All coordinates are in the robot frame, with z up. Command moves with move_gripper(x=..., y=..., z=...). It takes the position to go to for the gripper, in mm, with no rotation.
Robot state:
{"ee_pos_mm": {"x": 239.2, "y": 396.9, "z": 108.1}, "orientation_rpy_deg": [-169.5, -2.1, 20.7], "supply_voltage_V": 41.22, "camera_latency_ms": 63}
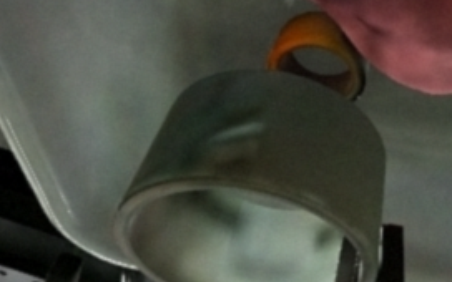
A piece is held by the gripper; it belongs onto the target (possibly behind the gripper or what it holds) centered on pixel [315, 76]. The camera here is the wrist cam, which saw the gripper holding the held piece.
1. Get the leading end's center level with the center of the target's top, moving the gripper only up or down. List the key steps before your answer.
Now at {"x": 239.2, "y": 396.9, "z": 108.1}
Move by {"x": 0.0, "y": 0.0, "z": -54.0}
x: 239.2 + 0.0 = 239.2
y: 396.9 + 0.0 = 396.9
z: 108.1 - 54.0 = 54.1
Final answer: move_gripper(x=239.2, y=396.9, z=54.1)
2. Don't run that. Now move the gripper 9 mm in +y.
move_gripper(x=239.2, y=405.9, z=108.1)
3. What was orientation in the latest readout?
[-169.5, -2.1, 20.7]
